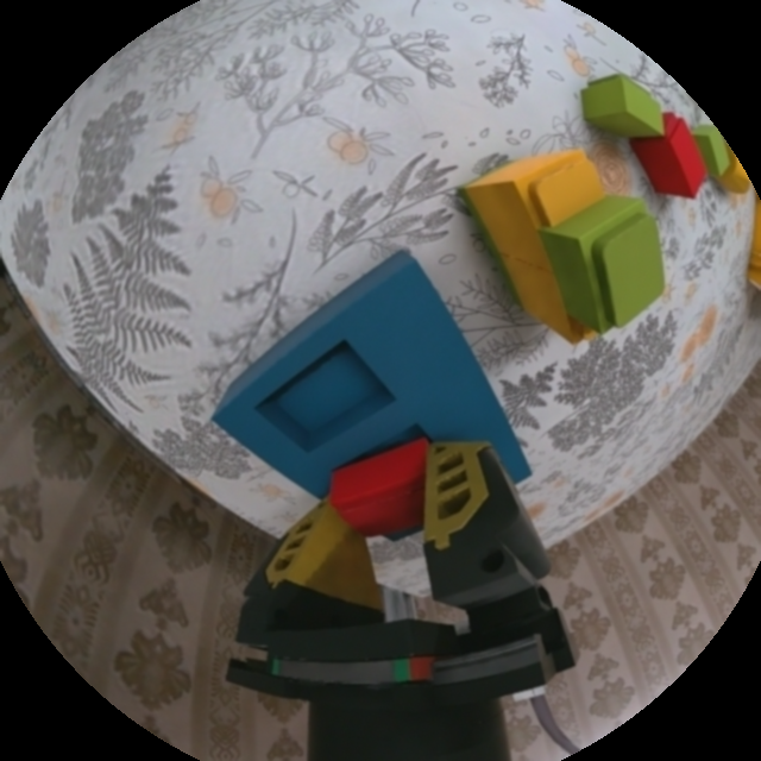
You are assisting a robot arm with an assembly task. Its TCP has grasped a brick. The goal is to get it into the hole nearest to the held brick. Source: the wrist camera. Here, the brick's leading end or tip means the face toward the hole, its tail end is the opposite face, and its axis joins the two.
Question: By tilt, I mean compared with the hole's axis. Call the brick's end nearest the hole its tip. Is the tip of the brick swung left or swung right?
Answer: It's swung right.
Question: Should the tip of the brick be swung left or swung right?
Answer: It should be swung left.
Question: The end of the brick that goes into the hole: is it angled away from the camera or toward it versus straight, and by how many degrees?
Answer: Away from the camera, 2°
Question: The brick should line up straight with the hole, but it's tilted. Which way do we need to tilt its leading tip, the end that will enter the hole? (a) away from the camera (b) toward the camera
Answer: b
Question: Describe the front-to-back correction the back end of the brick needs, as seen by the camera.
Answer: Leaning away from the camera
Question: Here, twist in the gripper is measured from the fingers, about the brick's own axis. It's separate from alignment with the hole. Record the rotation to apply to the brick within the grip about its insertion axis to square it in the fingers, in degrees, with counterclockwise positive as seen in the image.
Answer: +8°
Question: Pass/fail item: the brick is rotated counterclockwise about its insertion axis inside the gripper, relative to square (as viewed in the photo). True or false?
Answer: False
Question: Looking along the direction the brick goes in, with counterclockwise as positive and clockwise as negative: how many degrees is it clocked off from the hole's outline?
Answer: -8°
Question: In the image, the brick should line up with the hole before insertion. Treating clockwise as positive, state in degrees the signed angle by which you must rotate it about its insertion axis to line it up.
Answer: -8°
